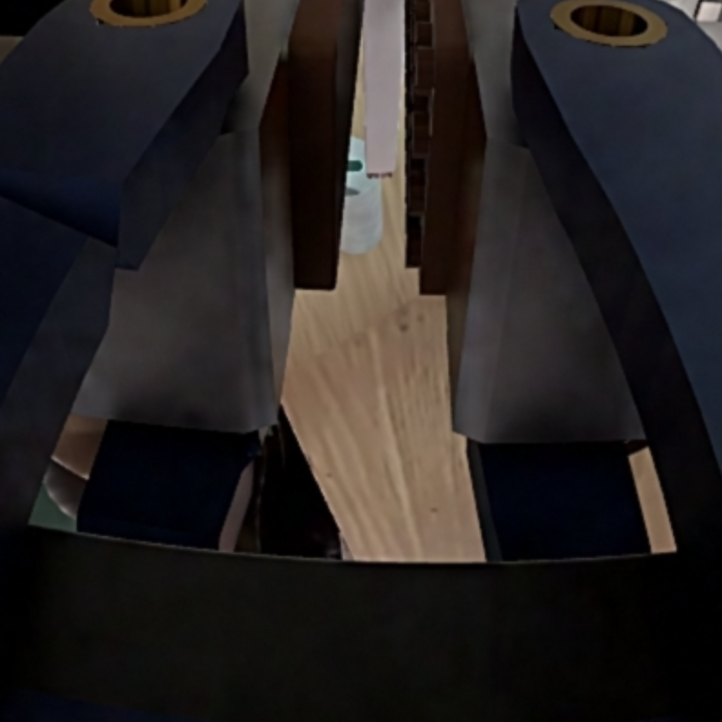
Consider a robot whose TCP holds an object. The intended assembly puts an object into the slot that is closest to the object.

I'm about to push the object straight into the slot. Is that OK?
No. Tilt the object's rear end 2° away from the camera, pivoting on its leading end. Shift the object 7 mm left and 10 mm away from the camera. Then slide it straight in.
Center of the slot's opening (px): [347, 166]
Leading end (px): [380, 175]
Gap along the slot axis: 18 mm
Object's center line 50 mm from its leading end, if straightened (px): [375, 71]
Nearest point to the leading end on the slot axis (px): [343, 137]
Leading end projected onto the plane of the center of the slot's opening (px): [381, 201]
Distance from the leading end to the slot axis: 13 mm
